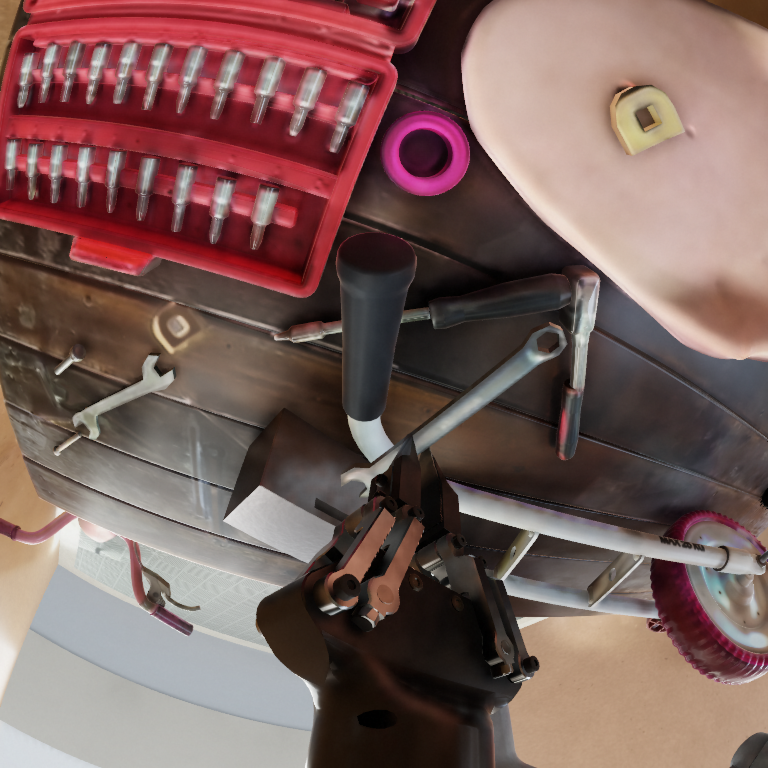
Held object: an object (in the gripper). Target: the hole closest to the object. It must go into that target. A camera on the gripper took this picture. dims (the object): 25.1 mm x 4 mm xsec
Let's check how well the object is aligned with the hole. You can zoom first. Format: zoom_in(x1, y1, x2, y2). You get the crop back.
zoom_in(270, 340, 480, 550)
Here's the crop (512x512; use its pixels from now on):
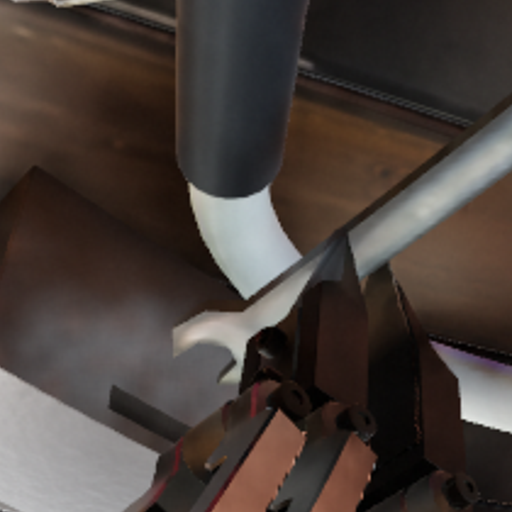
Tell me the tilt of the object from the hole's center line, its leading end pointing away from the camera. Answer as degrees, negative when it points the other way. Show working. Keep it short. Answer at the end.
If it were straight, the object would be seen about 53° from end-on
It's seen about 46° from end-on
Its back end leans 53 - 46 = 7° nearer to the camera, so its leading end points further from the camera
=> 7
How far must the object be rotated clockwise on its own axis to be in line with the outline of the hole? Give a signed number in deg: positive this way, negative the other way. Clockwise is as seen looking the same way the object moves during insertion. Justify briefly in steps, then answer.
Across its leading end, its midline runs from [172, 349] to [219, 381]
Matched to the hole, that would run from [171, 352] to [219, 378]
So it's rolled about 7° clockwise
=> -7
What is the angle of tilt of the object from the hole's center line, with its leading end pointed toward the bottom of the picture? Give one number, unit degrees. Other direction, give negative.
-2
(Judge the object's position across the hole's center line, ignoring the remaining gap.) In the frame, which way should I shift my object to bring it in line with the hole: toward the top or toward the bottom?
bottom
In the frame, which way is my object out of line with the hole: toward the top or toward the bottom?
top
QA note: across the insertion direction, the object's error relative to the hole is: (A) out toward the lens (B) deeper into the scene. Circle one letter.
B
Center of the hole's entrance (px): [157, 421]
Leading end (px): [195, 365]
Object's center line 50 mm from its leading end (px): [334, 268]
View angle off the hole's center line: 49 degrees
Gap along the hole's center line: 14.5 mm
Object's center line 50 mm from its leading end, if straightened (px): [339, 254]
